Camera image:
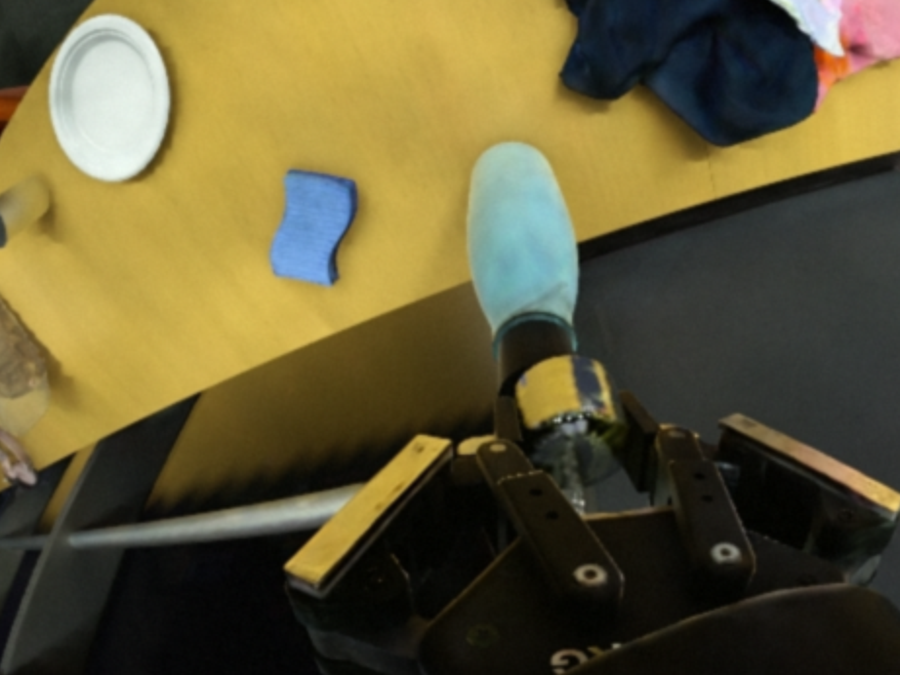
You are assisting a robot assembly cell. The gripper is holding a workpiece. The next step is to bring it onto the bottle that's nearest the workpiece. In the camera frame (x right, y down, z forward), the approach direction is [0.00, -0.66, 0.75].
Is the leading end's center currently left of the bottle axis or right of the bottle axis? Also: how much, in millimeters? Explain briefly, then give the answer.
Leading end at (564, 396), bottle at (540, 395)
Gap along the axis ≈ 10.0 mm
Pushed straight on, it lands at (561, 378)
Its miss has a component of 23.2 px right
Scale that way ≈ 2.53 px/mm
Offset = 23.2 / 2.53 = 9.2 mm
Final answer: right, 9.2 mm
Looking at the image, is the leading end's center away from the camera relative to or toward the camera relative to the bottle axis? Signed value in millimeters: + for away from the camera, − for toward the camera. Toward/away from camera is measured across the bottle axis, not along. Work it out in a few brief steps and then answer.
Leading end at (564, 396), bottle at (540, 395)
Gap along the axis ≈ 10.0 mm
Pushed straight on, it lands at (561, 378)
Its miss has a component of 13.7 px toward the camera
Scale that way ≈ 1.78 px/mm
Offset = 13.7 / 1.78 = 7.7 mm
Final answer: -7.7
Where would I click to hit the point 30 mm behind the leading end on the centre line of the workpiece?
(576, 457)
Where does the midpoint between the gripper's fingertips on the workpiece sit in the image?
(563, 416)
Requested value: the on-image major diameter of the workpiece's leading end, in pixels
104 px
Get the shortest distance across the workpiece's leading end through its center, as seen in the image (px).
77 px
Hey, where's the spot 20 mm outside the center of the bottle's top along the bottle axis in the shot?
(544, 433)
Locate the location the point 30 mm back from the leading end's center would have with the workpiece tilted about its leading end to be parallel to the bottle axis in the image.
(574, 462)
